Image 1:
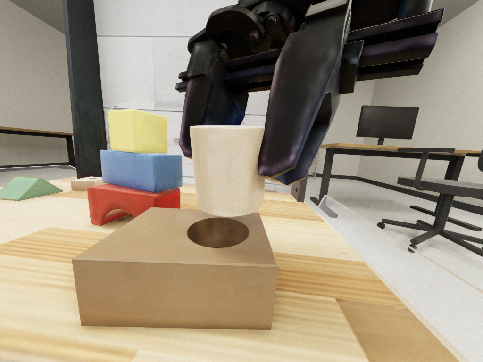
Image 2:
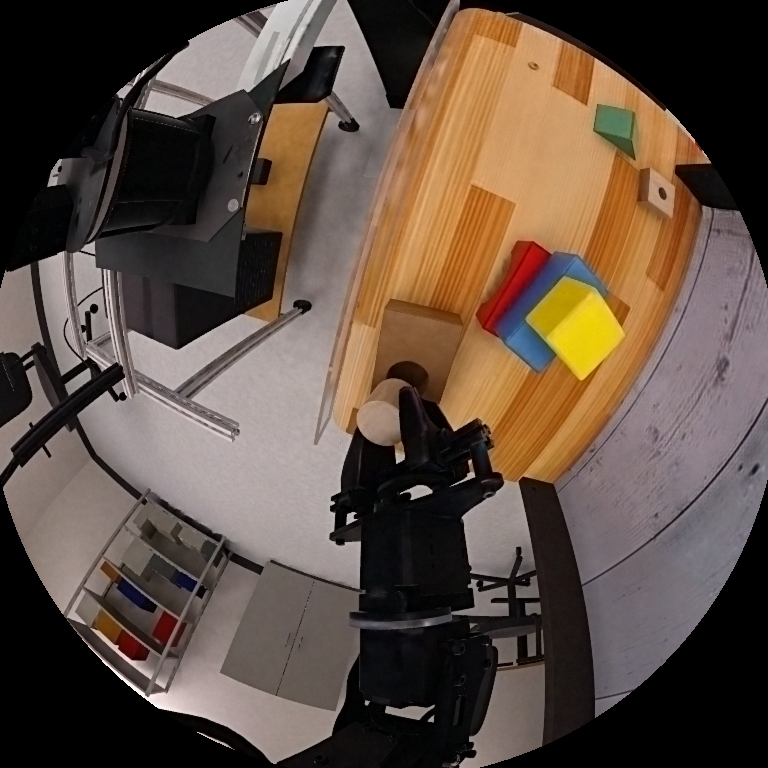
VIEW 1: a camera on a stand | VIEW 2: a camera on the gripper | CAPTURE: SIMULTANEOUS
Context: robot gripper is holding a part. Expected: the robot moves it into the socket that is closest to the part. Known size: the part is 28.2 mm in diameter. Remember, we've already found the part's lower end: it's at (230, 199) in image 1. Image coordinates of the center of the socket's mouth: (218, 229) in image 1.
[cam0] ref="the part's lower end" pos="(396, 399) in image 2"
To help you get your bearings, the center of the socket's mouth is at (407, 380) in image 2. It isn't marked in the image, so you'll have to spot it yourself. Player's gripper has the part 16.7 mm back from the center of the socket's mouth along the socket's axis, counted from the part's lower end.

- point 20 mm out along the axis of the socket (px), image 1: (220, 189)
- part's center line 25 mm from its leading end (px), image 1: (229, 139)
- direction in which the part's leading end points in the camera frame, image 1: [-0.01, 0.94, 0.34]
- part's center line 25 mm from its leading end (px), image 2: (383, 420)
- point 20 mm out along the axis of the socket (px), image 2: (404, 397)
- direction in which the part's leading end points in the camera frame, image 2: [0.30, -0.40, 0.86]
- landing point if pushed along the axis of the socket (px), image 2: (399, 385)
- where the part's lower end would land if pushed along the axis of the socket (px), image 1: (228, 235)

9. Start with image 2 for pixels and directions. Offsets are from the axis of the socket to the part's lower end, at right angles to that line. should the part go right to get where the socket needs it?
yes

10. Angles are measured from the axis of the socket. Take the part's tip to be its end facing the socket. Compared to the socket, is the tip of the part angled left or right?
Right.

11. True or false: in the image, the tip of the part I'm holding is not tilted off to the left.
True

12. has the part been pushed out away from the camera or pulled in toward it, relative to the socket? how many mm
pushed out away from the camera, 5 mm

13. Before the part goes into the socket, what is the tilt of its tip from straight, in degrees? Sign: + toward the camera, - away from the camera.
-3.6°
